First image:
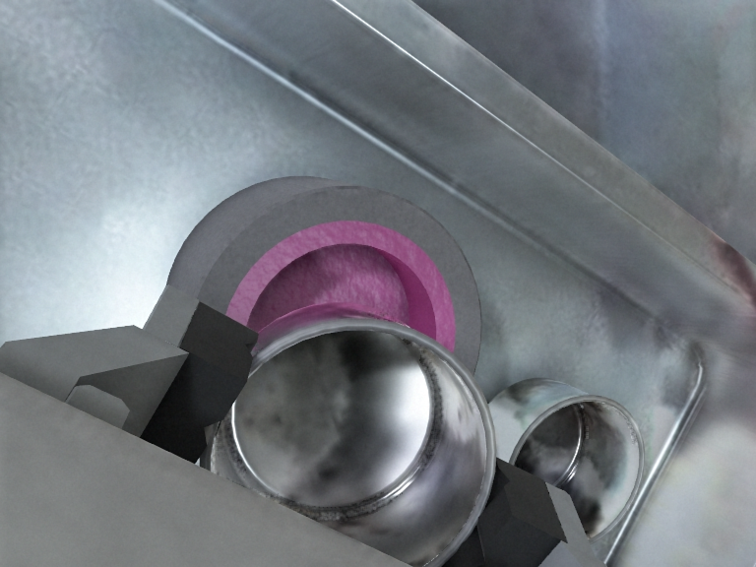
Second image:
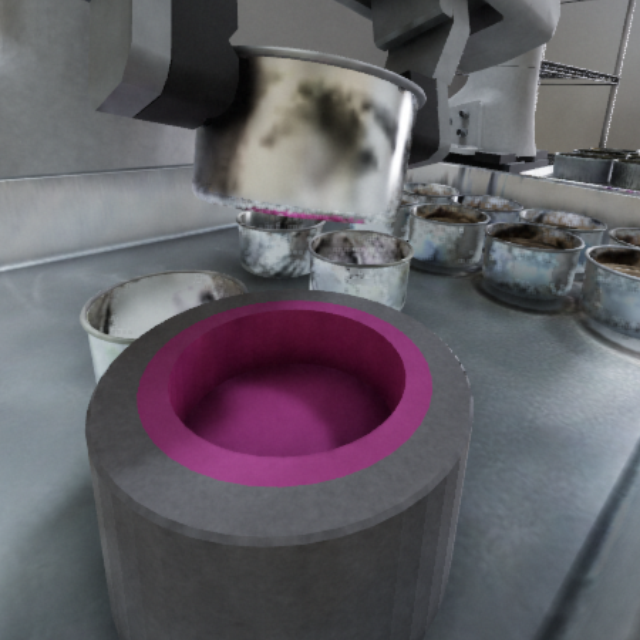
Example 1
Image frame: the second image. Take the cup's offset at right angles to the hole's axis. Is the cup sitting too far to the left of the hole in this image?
No
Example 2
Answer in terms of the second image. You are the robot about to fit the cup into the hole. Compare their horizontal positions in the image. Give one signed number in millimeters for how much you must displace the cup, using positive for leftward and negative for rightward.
+0.7 mm
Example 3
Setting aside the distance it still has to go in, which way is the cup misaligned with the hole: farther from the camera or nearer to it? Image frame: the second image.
Farther
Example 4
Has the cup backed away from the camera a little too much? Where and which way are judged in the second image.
Yes
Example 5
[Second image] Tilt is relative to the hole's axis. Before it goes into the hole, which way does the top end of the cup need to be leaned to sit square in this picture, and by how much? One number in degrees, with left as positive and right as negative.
6°
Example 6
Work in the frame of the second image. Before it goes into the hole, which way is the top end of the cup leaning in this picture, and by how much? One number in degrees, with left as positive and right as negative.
-6°
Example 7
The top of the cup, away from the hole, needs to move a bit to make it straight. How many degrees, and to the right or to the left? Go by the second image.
6° to the left
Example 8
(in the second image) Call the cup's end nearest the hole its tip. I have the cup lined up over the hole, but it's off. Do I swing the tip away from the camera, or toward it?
Away from the camera.
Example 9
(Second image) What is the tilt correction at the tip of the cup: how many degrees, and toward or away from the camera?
11° away from the camera
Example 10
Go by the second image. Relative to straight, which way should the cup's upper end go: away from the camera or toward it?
Its upper end should go toward the camera.
